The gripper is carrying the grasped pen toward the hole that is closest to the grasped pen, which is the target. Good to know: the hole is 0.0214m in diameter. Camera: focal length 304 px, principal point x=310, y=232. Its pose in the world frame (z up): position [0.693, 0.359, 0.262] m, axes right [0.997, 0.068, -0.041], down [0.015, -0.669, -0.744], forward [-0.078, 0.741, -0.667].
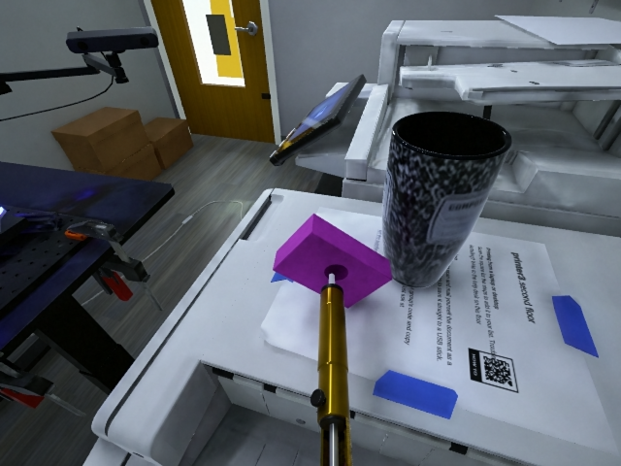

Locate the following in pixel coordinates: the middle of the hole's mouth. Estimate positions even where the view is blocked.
x=336, y=272

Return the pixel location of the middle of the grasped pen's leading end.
x=331, y=275

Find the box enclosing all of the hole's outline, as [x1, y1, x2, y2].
[324, 264, 348, 280]

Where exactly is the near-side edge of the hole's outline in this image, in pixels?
x=336, y=264

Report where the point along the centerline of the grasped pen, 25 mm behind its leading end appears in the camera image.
x=331, y=295

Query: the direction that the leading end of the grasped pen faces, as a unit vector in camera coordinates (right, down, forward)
[0.05, -0.54, 0.84]

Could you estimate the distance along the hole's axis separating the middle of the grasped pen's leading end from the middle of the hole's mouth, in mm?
3

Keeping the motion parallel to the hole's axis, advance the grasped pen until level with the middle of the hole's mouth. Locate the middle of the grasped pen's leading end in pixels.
x=331, y=272

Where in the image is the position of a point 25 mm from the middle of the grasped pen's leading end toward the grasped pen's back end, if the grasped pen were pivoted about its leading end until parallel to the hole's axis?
x=331, y=299

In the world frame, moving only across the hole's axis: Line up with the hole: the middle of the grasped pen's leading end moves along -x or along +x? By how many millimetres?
4 mm +x

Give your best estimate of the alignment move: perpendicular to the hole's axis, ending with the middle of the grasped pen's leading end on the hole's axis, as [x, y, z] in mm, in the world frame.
[4.0, 0.0, 0.5]

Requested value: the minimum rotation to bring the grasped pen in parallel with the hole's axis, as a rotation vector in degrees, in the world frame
[9, 0, -1]

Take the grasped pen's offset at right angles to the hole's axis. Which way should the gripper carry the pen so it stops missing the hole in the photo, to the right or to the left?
It should carry it to the right.

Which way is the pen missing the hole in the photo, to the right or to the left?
It's missing it to the left.

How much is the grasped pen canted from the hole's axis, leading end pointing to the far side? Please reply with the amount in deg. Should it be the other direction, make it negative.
9.0

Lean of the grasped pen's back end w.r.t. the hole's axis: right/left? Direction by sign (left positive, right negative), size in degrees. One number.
-1.4

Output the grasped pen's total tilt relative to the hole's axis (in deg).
9.1
